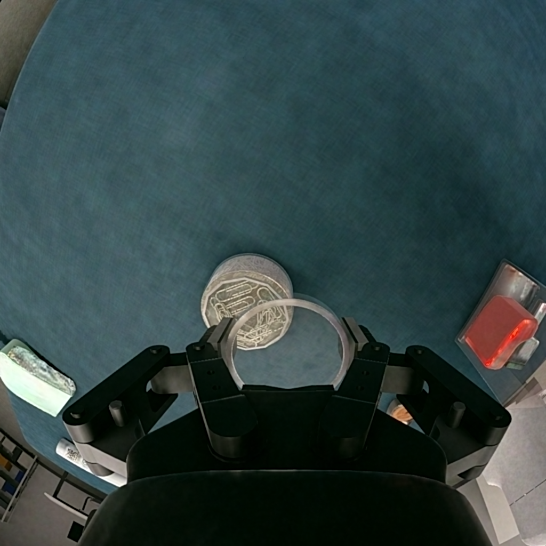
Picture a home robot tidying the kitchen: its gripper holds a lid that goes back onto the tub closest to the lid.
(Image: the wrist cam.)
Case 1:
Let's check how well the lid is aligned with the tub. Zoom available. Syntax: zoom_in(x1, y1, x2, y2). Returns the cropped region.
zoom_in(160, 190, 450, 480)
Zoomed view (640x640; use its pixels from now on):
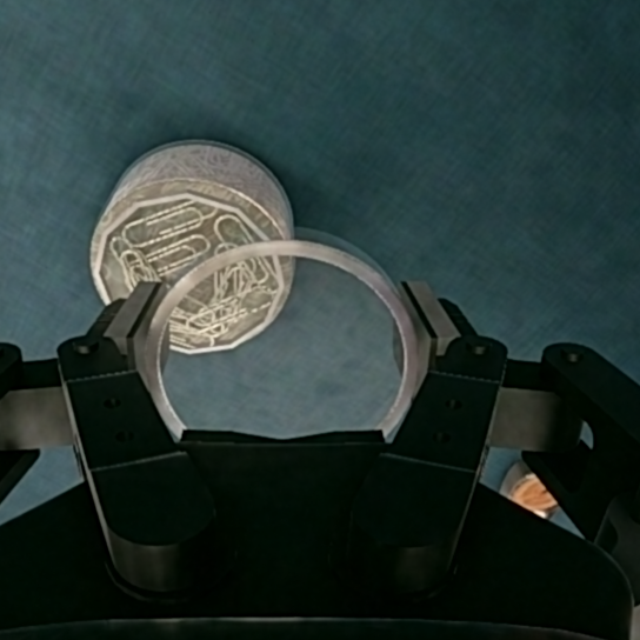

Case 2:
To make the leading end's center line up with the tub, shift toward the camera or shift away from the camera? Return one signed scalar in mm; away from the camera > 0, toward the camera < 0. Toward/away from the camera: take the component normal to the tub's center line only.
3.5

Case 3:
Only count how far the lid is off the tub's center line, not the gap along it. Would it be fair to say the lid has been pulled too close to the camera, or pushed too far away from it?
pulled

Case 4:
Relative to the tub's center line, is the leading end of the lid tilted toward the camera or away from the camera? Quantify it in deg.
13° away

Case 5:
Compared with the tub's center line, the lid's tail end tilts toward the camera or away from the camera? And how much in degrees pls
13° toward

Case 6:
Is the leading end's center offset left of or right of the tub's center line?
right

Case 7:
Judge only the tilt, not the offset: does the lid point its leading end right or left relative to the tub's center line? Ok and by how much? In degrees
2° right
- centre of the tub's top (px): [187, 280]
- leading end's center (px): [281, 349]
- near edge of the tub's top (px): [193, 194]
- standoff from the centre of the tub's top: 29.6 mm
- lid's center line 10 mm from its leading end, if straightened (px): [282, 377]
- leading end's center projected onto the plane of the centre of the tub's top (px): [281, 280]
